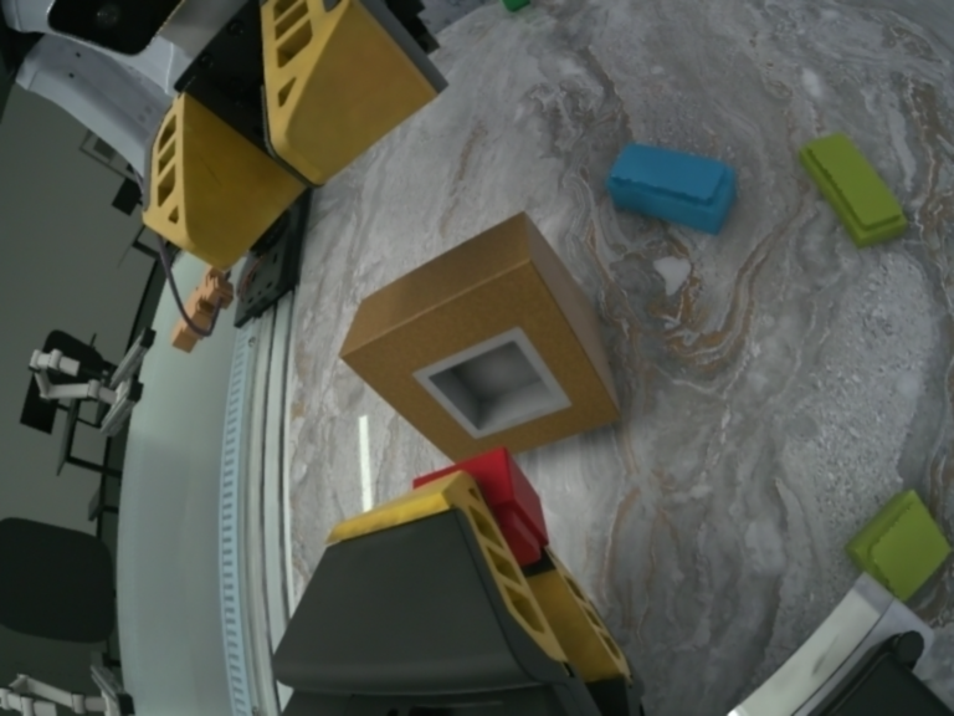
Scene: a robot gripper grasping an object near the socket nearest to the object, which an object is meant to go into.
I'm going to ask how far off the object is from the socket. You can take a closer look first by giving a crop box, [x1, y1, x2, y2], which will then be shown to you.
[340, 260, 650, 570]
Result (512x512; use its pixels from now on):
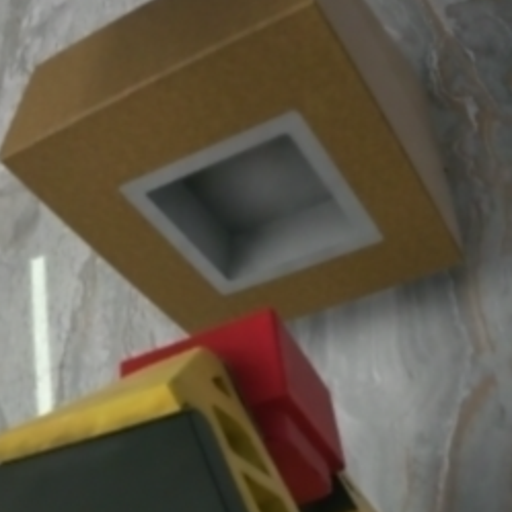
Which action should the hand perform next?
Tilt the object's rear end 7 degrees to the left and 6 degrees further from the camera, pivoting on its leading end. Turn it 6 degrees anticlockwise, as seen from its rear end. Move the object 4.0 mm to the right and 7.7 mm nearer to the camera. Then guide it straight in.
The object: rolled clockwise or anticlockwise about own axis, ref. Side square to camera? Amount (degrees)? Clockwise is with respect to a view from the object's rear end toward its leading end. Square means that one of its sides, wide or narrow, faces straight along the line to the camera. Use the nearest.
22 degrees anticlockwise
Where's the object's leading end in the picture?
[229, 379]
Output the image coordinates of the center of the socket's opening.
[255, 215]
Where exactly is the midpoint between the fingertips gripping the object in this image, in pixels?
[238, 394]
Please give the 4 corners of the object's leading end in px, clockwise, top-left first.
[117, 362], [272, 305], [330, 392], [194, 437]
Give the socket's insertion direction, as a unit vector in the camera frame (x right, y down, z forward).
[0.05, -0.67, 0.74]
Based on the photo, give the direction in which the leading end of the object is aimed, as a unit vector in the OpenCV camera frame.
[-0.08, -0.59, 0.81]
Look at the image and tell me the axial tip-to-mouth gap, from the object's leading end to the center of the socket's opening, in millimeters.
37.7
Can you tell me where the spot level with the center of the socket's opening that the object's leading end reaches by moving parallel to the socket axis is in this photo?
[236, 237]
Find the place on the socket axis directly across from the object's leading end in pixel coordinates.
[251, 359]
